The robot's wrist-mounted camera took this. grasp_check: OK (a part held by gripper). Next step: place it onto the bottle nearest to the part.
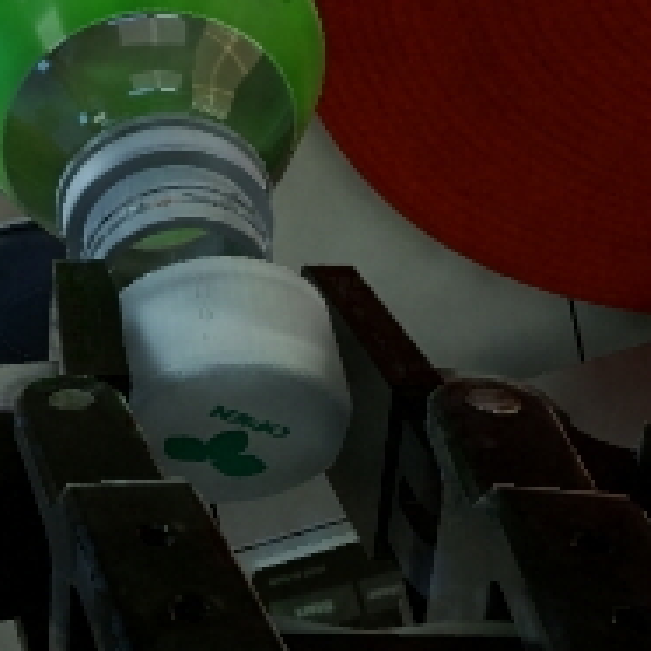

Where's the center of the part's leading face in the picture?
(210, 329)

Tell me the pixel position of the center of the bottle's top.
(181, 289)

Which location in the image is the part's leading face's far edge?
(225, 397)

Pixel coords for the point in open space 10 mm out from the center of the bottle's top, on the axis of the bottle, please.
(191, 337)

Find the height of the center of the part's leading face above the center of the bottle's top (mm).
12.5 mm

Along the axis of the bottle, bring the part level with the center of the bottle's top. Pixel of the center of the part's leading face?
(196, 268)

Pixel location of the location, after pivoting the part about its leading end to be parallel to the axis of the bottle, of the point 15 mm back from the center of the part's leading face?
(230, 414)

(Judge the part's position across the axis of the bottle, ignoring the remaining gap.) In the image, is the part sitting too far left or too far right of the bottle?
Right

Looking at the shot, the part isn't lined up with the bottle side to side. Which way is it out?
Right

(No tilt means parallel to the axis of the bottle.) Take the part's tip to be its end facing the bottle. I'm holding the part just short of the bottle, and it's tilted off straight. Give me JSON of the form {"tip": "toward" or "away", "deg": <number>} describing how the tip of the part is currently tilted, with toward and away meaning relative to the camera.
{"tip": "toward", "deg": 8}
